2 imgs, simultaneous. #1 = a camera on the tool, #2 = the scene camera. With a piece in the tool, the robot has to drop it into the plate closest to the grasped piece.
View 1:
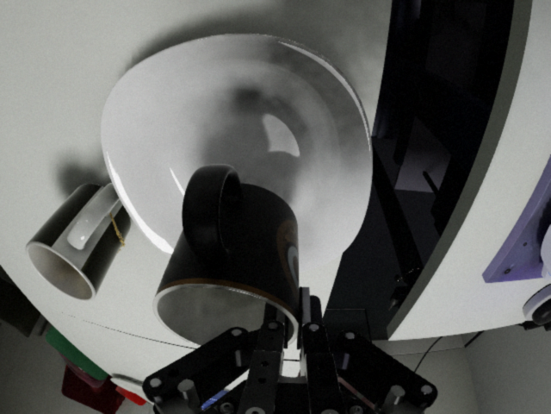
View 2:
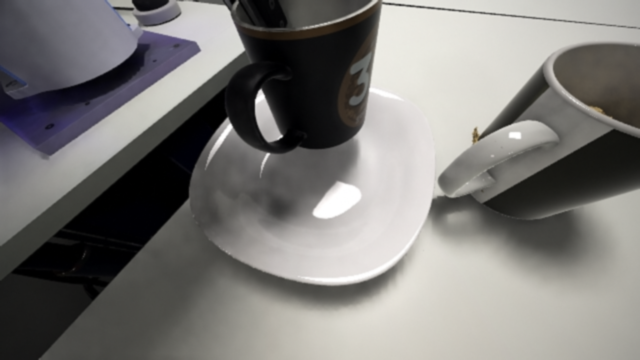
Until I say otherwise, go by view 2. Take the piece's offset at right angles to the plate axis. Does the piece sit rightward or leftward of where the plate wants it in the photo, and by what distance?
Rightward, 8.2 mm
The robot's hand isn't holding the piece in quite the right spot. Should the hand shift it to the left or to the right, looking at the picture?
It should shift it to the left.
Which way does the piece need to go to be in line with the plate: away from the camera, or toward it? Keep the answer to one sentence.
It needs to go toward the camera.
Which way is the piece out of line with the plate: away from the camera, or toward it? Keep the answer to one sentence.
It is out of line away from the camera.
